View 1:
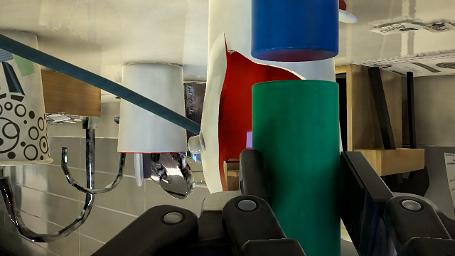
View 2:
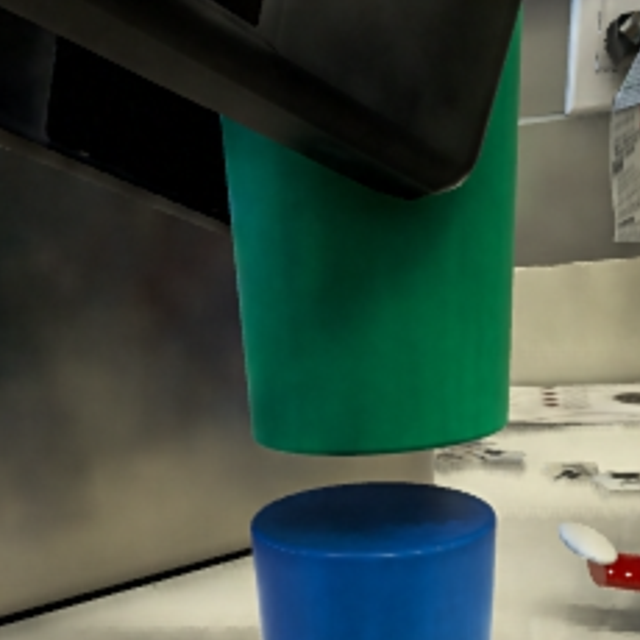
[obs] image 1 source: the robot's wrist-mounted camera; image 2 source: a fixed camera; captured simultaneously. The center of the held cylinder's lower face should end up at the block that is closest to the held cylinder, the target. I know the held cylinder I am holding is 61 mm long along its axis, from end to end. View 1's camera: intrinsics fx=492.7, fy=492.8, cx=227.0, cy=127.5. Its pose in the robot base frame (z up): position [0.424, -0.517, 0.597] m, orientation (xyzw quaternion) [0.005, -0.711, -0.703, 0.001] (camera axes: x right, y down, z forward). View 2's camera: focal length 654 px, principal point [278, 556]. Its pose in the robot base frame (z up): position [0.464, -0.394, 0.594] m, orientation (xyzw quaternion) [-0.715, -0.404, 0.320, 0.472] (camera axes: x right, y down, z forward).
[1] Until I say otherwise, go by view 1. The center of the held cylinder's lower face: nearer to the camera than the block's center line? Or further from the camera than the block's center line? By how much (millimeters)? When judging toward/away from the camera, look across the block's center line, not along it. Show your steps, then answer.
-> View 1: leading end at [294, 84], block at [294, 55]
View 2: leading end at [376, 430], block at [370, 510]
Let g be the gap along the axis, d the offset away from view 1's camera, and s the offset to the right in view 1
s ≈ 0.2 mm
In view 1 it looks 9.7 mm out along the axis: 0.99 g + 0.16 d = 9.7
In view 2 it looks 1.1 mm across the axis (right is positive): 0.73 d - 0.68 s = 1.1
Solving: g = 9.5 mm, d = 1.7 mm
Final answer: 1.7 mm further
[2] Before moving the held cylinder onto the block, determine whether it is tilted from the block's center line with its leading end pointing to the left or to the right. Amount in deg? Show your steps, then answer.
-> Leading end at [294, 84]
50 mm back along its center line: [296, 230]
If it were straight, that would be at [294, 230]
The difference has a component of 2.0 px to the right
At about 2.95 px/mm, that's 2.0 / 2.95 = 0.7 mm
Its rear end leans asin(0.7 / 50) = 1° that way, so its leading end points to the left
Final answer: 1° left
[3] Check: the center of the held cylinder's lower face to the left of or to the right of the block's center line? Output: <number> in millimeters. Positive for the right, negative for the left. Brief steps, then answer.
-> Leading end at [294, 84], block at [294, 55]
Gap along the axis ≈ 9.5 mm
Pushed straight on, it lands at [294, 56]
Its miss has a component of 0.7 px to the right
Scale that way ≈ 2.95 px/mm
Offset = 0.7 / 2.95 = 0.2 mm
Final answer: 0.2
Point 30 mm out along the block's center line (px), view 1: [293, 143]
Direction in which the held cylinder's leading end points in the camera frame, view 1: [-0.01, -1.00, 0.02]
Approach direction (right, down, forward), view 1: [0.01, -1.00, 0.01]
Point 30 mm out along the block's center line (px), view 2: [362, 241]
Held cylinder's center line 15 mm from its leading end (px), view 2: [372, 296]
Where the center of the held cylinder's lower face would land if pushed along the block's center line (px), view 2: [378, 507]
